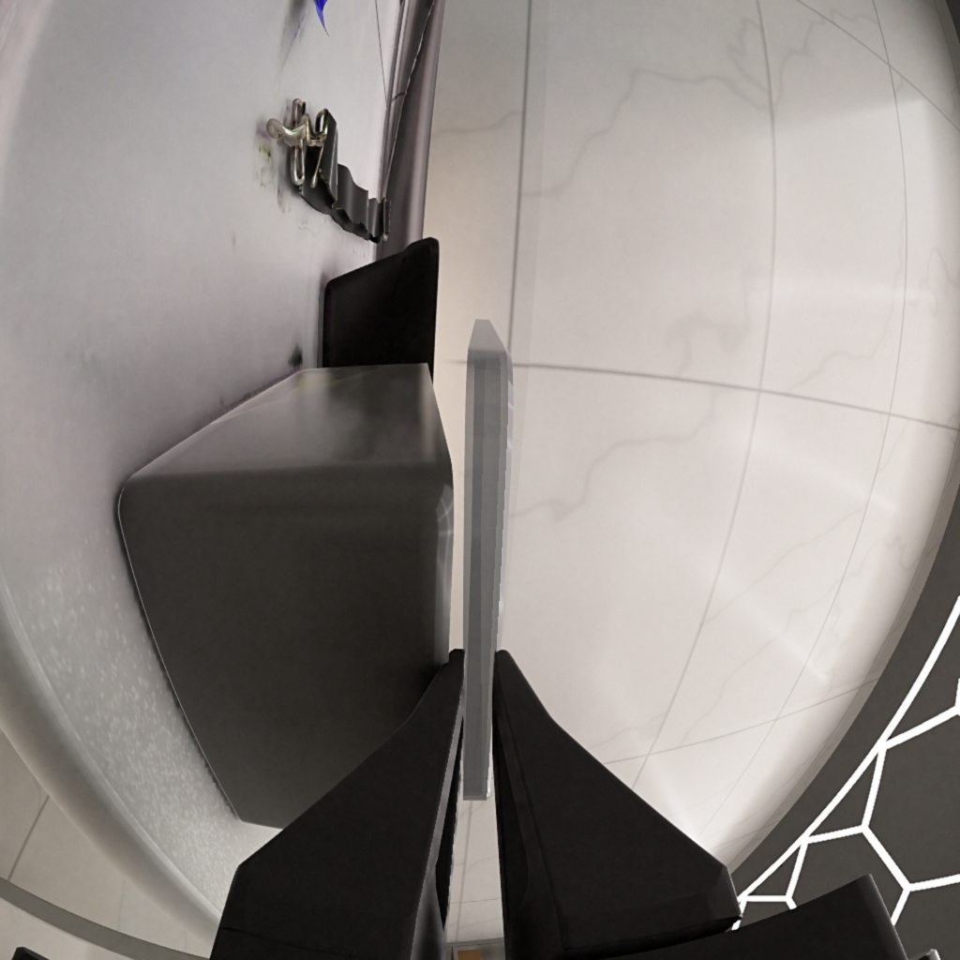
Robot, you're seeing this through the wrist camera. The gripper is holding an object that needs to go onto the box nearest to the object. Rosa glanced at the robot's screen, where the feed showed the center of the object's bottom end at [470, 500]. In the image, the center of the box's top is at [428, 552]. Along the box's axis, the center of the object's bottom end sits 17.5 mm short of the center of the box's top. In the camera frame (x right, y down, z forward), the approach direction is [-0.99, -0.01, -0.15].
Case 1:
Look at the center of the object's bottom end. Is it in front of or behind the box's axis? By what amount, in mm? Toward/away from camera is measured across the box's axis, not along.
Can't tell exactly from this view: somewhere between 11.0 mm in front and 14.0 mm behind. I'd look again from closer, or from another side.

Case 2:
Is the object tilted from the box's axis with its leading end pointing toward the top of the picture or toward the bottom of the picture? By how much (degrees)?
Up, 1°

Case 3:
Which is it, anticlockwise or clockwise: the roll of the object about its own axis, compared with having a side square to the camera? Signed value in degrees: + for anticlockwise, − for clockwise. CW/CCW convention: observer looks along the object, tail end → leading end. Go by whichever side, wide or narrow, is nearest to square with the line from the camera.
+24

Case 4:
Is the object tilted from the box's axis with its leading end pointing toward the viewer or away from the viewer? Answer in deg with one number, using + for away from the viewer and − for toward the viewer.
+8

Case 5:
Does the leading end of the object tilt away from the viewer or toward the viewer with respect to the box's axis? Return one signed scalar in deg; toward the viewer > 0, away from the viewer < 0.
-8

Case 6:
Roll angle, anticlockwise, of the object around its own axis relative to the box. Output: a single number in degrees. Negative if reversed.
+1

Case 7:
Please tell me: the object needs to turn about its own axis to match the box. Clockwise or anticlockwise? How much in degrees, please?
Clockwise, 1°

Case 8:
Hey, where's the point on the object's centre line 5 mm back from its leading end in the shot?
[482, 500]

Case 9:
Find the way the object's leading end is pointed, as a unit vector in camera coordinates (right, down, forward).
[-1.00, -0.02, -0.01]

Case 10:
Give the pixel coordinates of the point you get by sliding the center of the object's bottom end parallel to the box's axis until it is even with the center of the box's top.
[428, 499]

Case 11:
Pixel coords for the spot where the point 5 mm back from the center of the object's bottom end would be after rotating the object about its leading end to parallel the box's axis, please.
[481, 500]

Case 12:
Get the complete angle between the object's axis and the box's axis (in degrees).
8°
